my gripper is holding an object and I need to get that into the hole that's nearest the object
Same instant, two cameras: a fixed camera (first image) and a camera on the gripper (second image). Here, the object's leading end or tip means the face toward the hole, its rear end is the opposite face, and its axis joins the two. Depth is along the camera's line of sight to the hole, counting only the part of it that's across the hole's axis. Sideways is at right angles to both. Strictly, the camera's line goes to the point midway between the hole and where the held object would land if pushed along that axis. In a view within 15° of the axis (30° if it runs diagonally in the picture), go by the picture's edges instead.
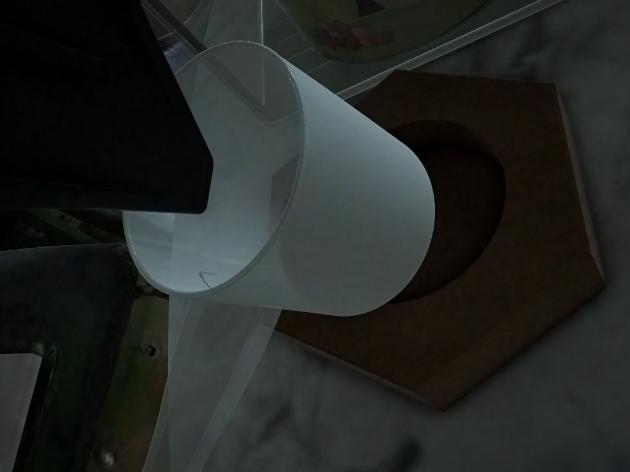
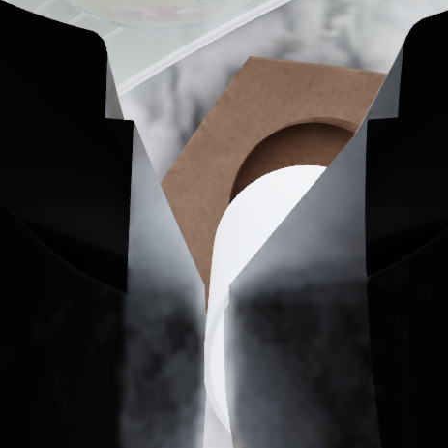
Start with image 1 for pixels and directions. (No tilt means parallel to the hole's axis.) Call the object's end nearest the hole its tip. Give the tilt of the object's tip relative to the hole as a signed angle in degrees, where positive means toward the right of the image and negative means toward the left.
+13°
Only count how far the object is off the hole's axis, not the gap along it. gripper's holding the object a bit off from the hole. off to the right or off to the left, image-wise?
to the left
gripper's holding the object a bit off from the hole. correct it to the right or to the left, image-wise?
to the right
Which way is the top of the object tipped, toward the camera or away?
toward
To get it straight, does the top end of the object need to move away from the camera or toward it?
Away
